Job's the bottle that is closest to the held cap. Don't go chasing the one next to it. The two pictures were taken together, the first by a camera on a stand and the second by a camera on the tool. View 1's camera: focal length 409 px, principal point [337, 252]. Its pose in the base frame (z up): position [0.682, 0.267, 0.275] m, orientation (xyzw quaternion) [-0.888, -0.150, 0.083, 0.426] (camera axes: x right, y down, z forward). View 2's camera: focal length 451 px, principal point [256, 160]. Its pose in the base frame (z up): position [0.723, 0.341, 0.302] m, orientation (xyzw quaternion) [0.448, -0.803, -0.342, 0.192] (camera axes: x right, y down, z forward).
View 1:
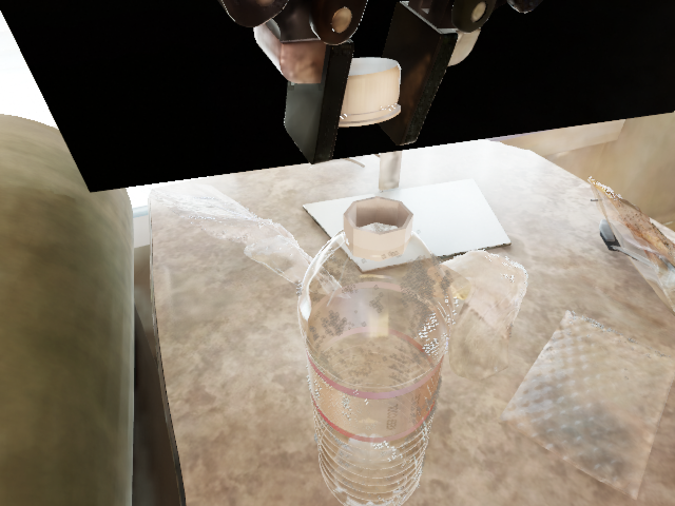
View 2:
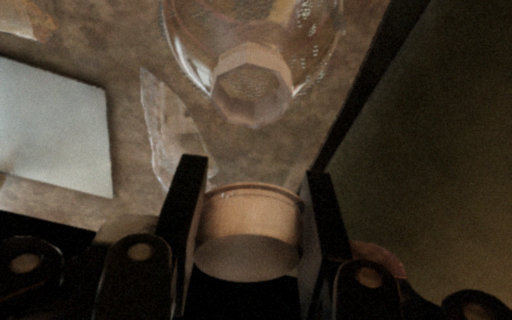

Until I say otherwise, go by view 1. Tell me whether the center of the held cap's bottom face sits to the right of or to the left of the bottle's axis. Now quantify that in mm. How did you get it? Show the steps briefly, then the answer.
Leading end at [354, 112], bottle at [378, 214]
Gap along the axis ≈ 32.5 mm
Pushed straight on, it lands at [353, 198]
Its miss has a component of 25.1 px to the left
Scale that way ≈ 2.74 px/mm
Offset = 25.1 / 2.74 = 9.2 mm
Answer: left, 9.2 mm

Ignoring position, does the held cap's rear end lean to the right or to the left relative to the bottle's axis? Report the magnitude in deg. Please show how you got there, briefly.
Leading end at [354, 112]
10 mm back along its center line: [352, 80]
If it were straight, that would be at [354, 80]
The difference has a component of 1.8 px to the left
At about 3.21 px/mm, that's 1.8 / 3.21 = 0.6 mm
Its rear end leans asin(0.6 / 10) = 3° that way, so its leading end points to the right
Answer: left, 3 degrees

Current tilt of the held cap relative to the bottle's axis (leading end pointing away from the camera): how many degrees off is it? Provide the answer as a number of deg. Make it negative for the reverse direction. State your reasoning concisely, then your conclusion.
If it were straight, the held cap would be seen about 70° from end-on
It's seen about 74° from end-on
Its rear end leans 74 - 70 = 4° further from the camera, so its leading end points nearer to the camera
Answer: -4

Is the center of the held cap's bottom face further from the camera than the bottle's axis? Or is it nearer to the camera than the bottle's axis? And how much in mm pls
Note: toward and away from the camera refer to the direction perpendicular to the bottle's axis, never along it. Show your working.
View 1: leading end at [354, 112], bottle at [378, 214]
View 2: leading end at [250, 213], bottle at [250, 98]
Let g be the gap along the axis, d the offset away from view 1's camera, and s the offset to the right in view 1
s ≈ -9.2 mm
In view 1 it looks 32.6 mm out along the axis: 0.84 g + 0.55 d + 0.02 s = 32.6
In view 2 it looks 0.2 mm across the axis (right is positive): -0.66 d - 0.75 s = 0.2
Solving: g = 32.4 mm, d = 10.2 mm
Answer: further, 10.2 mm
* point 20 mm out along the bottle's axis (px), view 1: [381, 162]
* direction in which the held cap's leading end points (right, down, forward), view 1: [0.07, 0.82, 0.57]
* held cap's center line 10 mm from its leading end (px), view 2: [249, 246]
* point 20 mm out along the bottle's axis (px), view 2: [250, 144]
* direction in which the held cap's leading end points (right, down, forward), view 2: [0.00, -0.78, 0.63]
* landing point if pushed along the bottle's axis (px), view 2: [250, 131]
